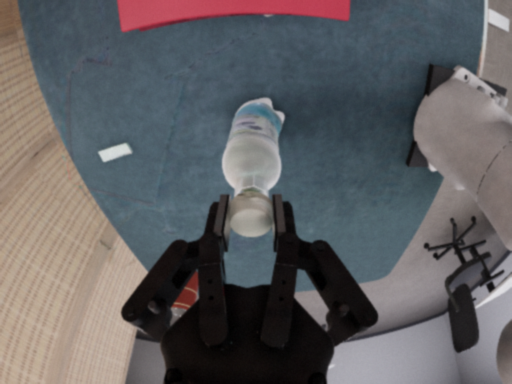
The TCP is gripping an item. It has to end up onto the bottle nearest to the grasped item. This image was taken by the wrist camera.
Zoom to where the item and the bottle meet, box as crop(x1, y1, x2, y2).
crop(190, 150, 290, 250)
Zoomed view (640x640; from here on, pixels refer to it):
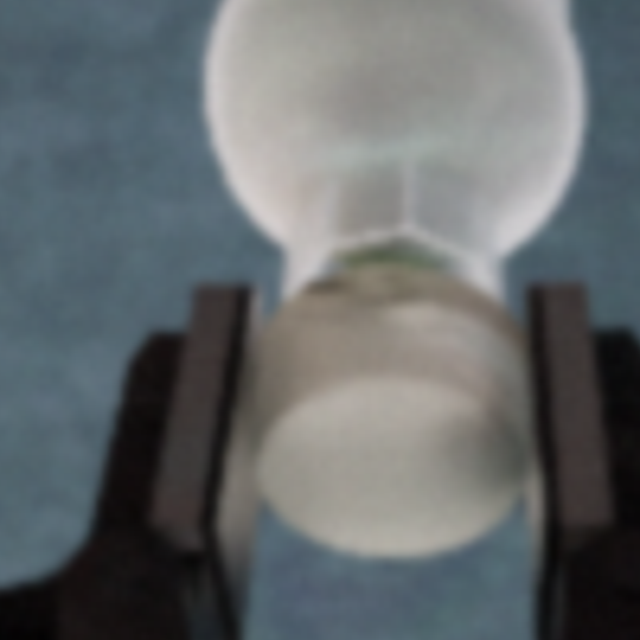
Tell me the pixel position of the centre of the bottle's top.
x=395, y=309
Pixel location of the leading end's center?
x=394, y=365
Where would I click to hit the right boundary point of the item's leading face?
x=529, y=371
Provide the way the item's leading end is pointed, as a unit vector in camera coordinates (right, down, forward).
[0.02, -0.66, 0.75]
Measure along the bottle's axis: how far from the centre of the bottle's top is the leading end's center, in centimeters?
0.76 cm
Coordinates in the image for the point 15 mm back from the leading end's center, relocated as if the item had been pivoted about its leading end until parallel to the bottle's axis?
x=390, y=462
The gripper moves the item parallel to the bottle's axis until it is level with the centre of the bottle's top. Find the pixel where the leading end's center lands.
x=395, y=321
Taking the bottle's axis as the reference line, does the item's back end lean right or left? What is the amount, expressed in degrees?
0°
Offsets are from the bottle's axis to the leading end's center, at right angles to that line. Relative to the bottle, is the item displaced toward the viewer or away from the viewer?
Away from the viewer
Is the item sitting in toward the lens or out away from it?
out
